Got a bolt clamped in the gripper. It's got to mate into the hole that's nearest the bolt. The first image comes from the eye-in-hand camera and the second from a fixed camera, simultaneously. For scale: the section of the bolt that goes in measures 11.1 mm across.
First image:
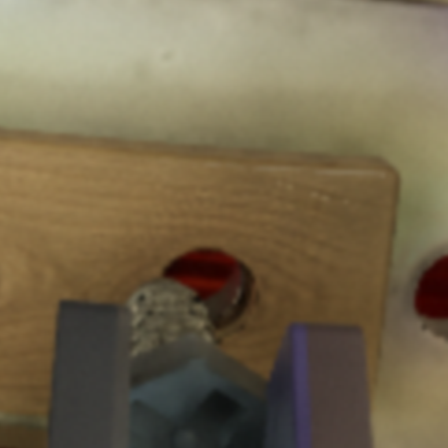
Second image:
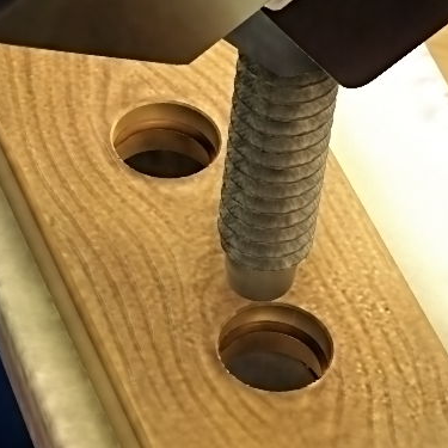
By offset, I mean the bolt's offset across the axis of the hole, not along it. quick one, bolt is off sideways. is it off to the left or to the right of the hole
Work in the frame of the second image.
to the left
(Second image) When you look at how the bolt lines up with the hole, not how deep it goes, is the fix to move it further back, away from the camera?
No
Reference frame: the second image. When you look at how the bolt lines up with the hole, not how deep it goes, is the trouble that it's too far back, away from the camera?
Yes
